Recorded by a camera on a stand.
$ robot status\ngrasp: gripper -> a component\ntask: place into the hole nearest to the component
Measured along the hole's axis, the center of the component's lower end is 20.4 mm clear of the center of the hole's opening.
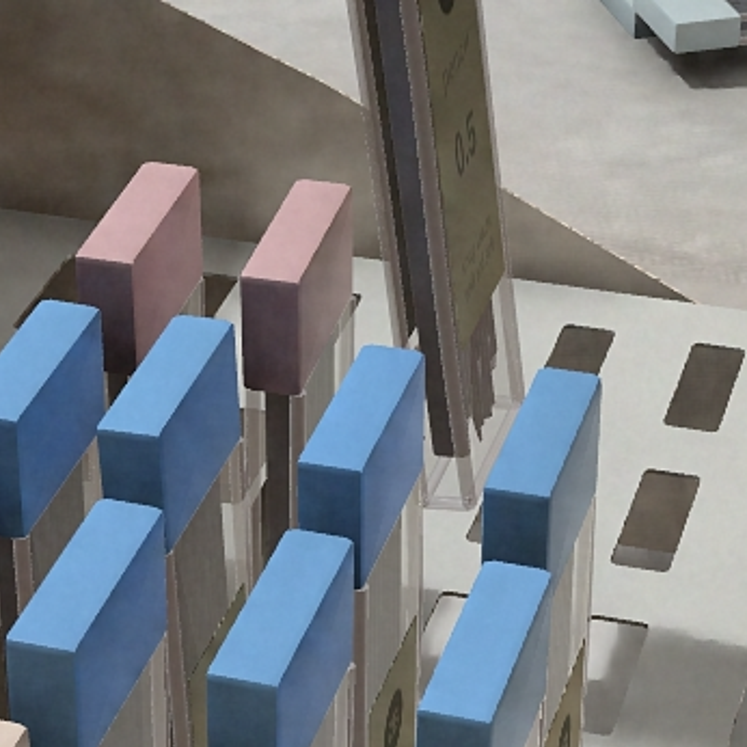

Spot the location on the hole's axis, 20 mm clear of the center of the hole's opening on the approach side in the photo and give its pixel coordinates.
(451, 460)

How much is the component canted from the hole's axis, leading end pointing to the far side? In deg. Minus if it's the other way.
-1.0

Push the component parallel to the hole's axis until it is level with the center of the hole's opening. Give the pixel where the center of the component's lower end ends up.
(466, 649)

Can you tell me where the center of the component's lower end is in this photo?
(472, 456)

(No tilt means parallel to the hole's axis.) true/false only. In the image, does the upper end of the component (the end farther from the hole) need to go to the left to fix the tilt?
false

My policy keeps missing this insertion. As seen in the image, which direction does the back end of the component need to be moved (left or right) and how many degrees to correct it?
Right, 7.2 degrees

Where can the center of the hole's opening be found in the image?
(447, 648)

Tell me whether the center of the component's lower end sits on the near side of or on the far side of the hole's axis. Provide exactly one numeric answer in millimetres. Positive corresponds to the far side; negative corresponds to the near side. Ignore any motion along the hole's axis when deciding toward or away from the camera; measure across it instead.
-0.1

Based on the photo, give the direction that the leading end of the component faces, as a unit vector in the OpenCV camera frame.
[0.10, 0.82, 0.56]

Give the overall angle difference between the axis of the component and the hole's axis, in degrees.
7.3
